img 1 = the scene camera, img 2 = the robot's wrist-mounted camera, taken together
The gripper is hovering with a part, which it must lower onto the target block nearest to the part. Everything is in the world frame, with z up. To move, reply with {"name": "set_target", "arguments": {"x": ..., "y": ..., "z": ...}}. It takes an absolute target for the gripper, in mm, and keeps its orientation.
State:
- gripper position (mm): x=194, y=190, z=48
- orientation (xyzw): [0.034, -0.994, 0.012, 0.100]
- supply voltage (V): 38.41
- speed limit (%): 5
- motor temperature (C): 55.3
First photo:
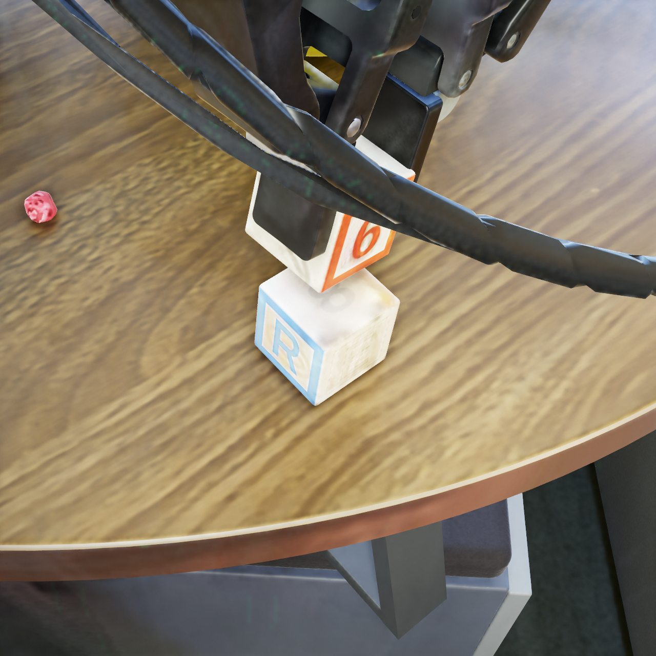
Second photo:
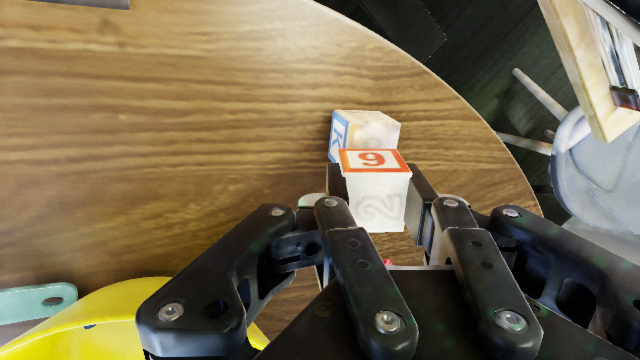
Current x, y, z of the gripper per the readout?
x=194, y=190, z=48
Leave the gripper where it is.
{"name": "set_target", "arguments": {"x": 194, "y": 190, "z": 48}}
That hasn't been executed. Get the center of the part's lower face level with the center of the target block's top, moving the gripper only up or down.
{"name": "set_target", "arguments": {"x": 194, "y": 190, "z": 42}}
